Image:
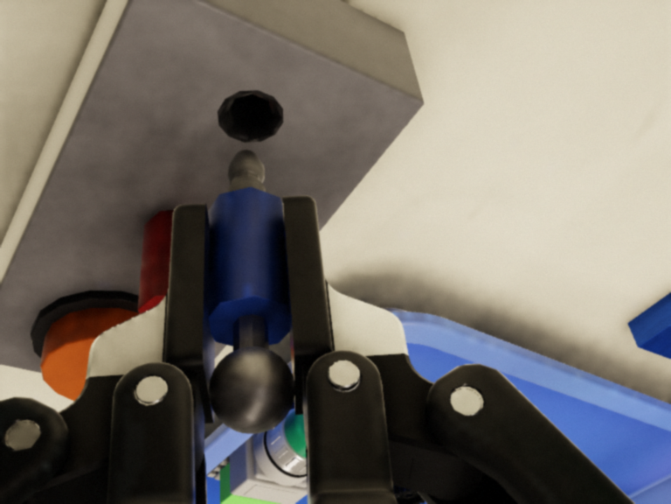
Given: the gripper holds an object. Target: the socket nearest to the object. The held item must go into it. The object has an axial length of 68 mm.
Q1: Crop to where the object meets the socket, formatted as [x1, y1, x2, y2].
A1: [100, 40, 340, 280]
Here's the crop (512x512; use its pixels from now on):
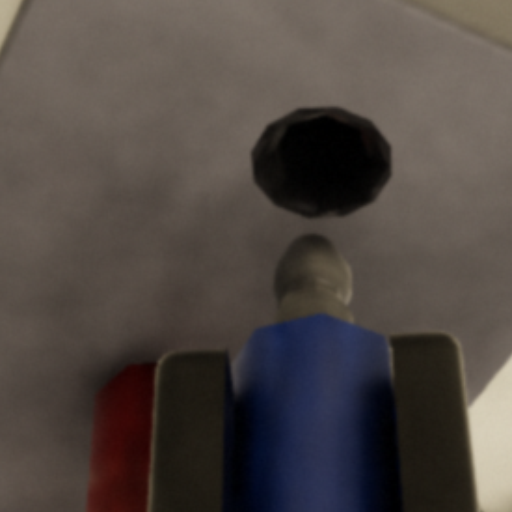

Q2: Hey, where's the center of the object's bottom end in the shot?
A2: x=311, y=250

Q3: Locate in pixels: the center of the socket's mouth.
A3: x=322, y=164

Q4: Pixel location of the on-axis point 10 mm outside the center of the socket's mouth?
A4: x=325, y=225

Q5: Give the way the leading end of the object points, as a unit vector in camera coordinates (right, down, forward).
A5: [-0.09, -0.75, 0.65]

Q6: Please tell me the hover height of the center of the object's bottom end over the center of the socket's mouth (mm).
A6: 11 mm

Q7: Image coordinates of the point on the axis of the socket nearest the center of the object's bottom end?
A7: x=325, y=232

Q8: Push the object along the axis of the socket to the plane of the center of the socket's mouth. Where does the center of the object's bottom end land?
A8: x=308, y=181

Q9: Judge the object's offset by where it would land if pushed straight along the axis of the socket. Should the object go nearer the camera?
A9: Yes

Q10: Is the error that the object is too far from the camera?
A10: Yes

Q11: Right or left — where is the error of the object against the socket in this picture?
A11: Left

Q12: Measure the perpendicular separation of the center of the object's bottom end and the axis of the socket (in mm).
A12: 3 mm
